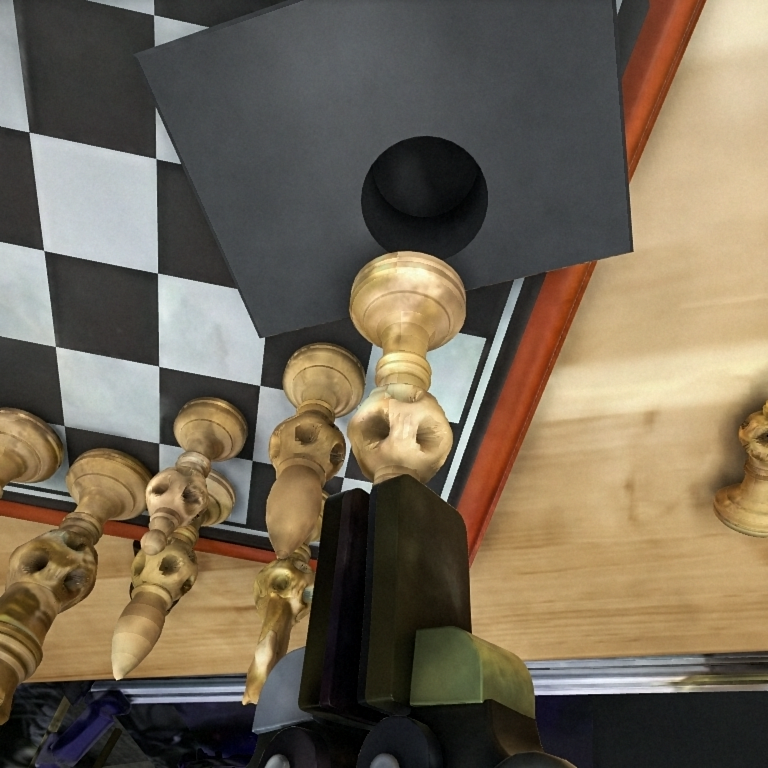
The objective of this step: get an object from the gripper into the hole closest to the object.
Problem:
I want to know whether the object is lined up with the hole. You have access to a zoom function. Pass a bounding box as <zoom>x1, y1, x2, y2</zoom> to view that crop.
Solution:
<zoom>120, 10, 580, 470</zoom>
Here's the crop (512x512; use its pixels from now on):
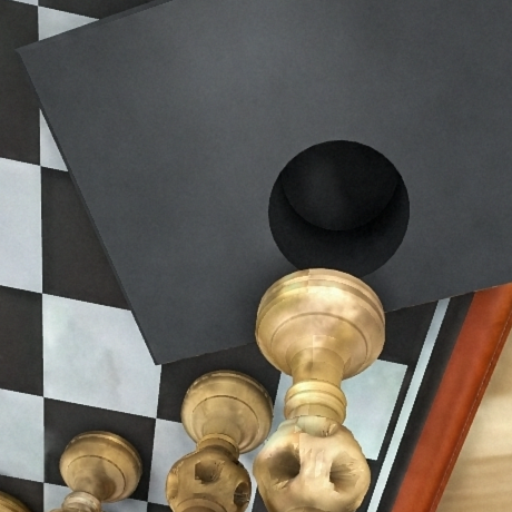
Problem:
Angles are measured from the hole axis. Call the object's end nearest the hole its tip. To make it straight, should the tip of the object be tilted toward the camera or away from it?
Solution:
The tip should be tilted 16.4° away from the camera.
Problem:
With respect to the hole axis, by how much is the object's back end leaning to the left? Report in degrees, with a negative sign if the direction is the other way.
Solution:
+0.9
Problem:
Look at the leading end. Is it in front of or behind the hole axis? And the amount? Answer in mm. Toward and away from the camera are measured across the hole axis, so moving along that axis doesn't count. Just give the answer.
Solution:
Behind, 20.4 mm
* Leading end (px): (321, 317)
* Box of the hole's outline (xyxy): [268, 140, 409, 281]
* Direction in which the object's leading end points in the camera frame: [0.08, -0.76, 0.64]
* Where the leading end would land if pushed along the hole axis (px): (322, 301)
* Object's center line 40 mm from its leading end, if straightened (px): (314, 415)
